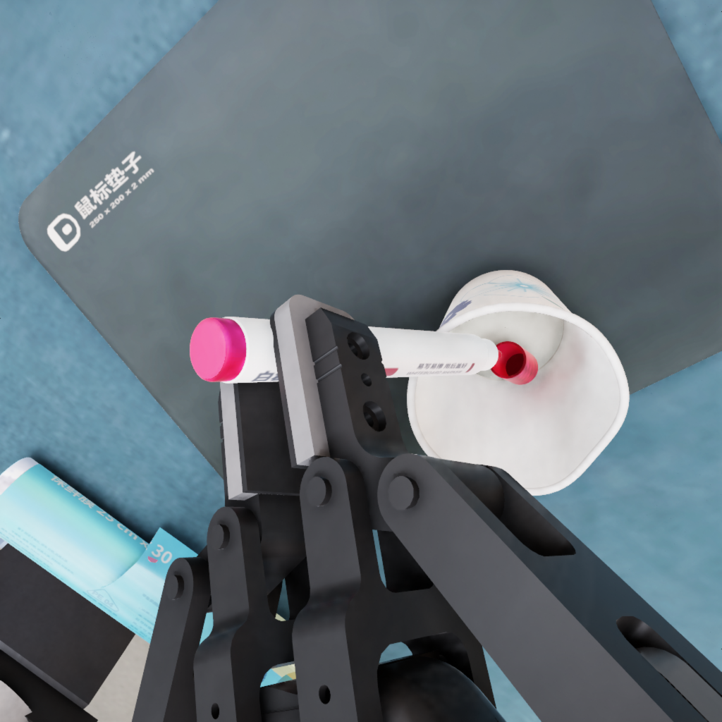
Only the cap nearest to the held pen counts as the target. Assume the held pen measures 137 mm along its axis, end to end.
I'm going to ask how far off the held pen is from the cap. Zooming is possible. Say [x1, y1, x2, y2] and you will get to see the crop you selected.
[450, 310, 550, 410]
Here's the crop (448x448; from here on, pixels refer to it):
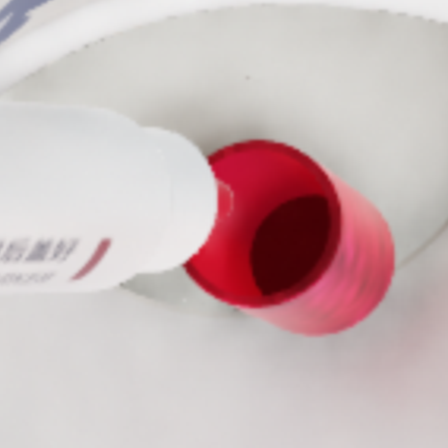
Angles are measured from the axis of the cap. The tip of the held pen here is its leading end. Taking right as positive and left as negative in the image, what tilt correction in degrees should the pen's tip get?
-12.9°
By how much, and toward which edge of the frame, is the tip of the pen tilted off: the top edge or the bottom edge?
5.9° toward the top edge
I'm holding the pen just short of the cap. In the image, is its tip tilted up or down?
Up
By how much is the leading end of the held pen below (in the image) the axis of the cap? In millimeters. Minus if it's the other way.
-0.1
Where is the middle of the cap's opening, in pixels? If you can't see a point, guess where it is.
(255, 223)
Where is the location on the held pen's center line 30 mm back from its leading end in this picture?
(52, 197)
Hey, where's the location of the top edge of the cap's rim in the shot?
(252, 149)
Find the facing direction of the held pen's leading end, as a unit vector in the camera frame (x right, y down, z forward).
[0.62, 0.00, 0.78]
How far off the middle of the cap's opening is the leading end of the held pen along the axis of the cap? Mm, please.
Unclear from nearly end-on: about 0 to 25 mm. A look from the side would help.
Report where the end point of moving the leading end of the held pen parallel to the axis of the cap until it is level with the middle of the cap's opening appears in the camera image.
(253, 222)
